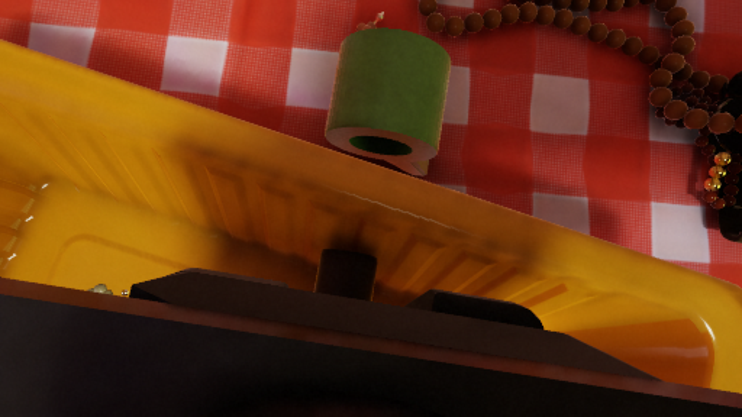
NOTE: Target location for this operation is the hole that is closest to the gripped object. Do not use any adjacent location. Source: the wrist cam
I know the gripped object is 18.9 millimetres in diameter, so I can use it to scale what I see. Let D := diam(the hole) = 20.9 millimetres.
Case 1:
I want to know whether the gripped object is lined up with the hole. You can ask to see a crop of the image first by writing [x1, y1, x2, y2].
[220, 90, 480, 350]
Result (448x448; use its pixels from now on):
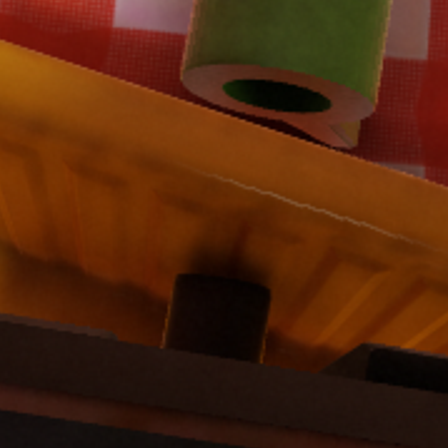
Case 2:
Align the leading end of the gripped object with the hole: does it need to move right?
Yes
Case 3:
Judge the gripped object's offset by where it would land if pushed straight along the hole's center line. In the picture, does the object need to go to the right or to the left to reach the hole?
It needs to go to the right.
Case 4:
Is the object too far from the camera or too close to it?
Too far from the camera, by 5.8 mm.
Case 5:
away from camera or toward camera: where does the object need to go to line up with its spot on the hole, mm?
toward camera, 5.8 mm
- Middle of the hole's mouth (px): (276, 97)
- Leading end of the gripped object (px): (224, 279)
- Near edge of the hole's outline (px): (280, 81)
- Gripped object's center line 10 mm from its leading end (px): (215, 332)
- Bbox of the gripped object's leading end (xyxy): [175, 271, 273, 288]
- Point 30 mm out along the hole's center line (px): (250, 253)
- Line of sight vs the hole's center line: 75°
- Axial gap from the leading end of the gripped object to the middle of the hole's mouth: 35.5 mm
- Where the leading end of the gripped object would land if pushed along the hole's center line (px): (254, 101)
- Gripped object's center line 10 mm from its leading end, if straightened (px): (215, 332)
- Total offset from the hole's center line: 7.0 mm
